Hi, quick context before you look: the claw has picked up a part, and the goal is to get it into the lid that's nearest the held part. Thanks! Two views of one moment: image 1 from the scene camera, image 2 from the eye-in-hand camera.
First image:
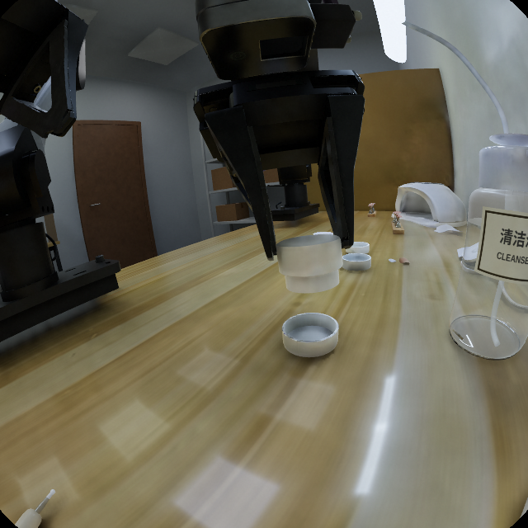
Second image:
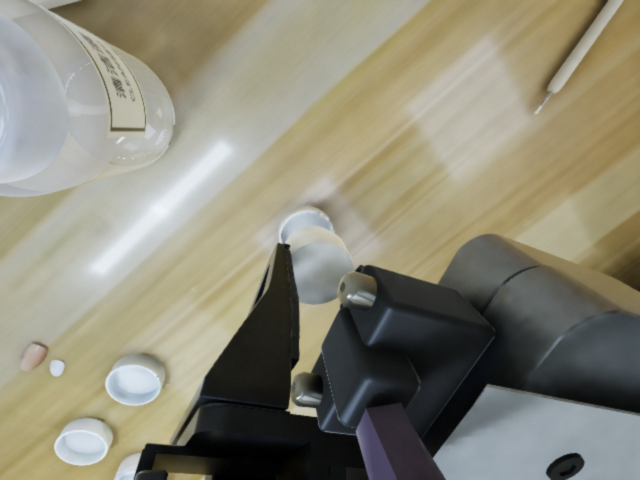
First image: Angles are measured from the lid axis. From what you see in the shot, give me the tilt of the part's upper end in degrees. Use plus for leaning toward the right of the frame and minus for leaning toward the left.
-3°

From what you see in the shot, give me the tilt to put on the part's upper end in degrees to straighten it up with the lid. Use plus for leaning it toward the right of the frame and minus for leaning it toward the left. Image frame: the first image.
3°

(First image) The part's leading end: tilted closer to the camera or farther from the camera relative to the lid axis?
closer

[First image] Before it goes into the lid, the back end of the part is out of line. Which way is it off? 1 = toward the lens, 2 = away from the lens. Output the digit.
2

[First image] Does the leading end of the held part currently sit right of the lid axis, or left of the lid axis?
right

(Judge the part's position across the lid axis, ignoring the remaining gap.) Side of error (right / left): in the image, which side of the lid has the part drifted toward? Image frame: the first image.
Right

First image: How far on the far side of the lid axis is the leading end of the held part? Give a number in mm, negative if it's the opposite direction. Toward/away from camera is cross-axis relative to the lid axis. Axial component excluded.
-2

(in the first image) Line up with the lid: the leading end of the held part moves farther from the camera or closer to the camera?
farther
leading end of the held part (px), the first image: (312, 283)
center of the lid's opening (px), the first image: (310, 325)
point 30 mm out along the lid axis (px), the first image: (308, 278)
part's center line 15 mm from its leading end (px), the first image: (309, 256)
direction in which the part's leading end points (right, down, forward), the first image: [0.15, 0.96, 0.22]
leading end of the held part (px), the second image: (310, 251)
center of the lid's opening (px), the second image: (307, 237)
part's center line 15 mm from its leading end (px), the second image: (315, 265)
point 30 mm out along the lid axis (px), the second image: (313, 257)
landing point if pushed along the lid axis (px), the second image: (305, 233)
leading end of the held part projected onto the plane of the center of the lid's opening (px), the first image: (313, 327)
